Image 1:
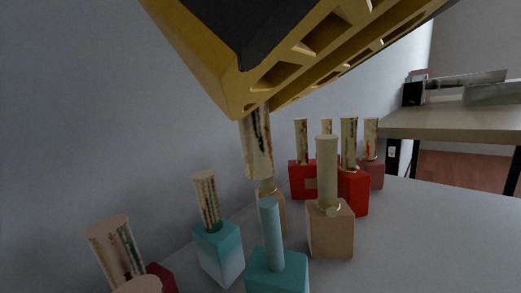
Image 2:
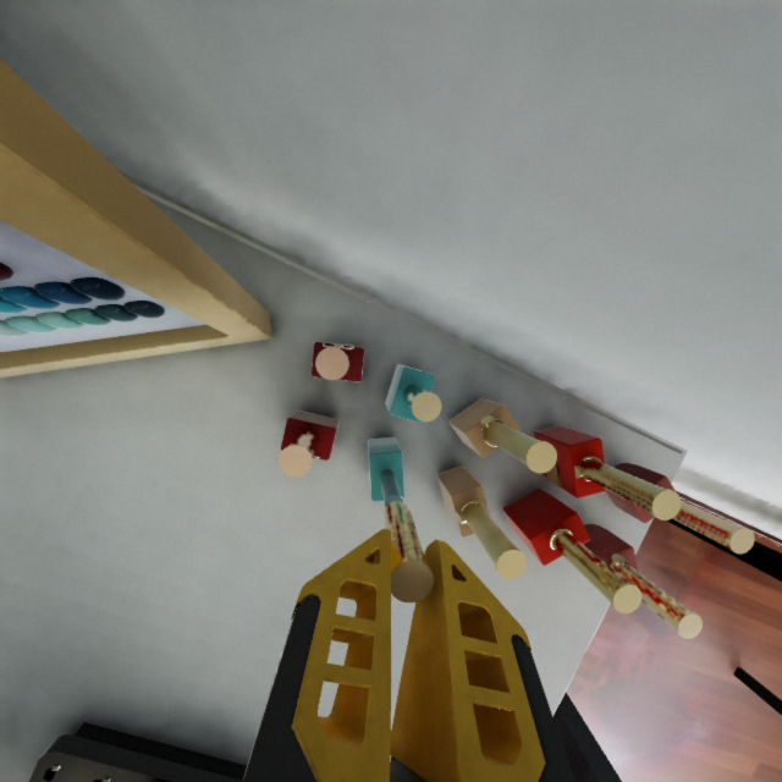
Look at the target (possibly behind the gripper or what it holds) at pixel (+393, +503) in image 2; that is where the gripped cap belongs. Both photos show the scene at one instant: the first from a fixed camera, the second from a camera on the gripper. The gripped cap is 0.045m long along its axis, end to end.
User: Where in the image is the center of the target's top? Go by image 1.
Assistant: (267, 201)
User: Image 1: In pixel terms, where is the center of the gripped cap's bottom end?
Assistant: (260, 173)
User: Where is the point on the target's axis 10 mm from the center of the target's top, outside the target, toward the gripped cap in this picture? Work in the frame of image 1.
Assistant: (265, 182)
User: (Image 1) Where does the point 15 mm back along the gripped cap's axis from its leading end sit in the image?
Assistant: (256, 140)
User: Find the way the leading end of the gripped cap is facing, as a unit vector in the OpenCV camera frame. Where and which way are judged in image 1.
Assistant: [0.11, 0.95, 0.28]
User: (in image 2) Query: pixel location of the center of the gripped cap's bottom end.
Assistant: (396, 514)
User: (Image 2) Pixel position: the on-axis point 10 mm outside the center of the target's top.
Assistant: (396, 513)
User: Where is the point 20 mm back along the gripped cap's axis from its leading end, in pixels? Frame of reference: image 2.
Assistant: (401, 538)
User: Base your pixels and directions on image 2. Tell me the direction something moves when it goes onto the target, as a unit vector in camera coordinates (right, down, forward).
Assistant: [-0.10, -0.10, 0.99]
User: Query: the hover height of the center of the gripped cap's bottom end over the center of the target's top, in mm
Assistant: 14.5 mm
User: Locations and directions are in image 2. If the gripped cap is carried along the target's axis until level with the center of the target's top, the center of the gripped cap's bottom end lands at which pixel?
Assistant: (393, 500)
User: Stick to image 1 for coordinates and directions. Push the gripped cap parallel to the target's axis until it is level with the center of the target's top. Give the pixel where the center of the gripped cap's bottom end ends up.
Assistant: (263, 201)
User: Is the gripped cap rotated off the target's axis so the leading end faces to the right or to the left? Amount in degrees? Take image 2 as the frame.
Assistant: right, 0.8°
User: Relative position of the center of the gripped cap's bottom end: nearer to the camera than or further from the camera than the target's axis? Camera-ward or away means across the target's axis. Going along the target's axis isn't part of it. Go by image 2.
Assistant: nearer
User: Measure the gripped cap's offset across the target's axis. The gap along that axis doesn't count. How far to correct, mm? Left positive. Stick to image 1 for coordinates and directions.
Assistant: -1.7 mm
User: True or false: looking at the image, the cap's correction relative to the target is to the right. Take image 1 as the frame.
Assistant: True
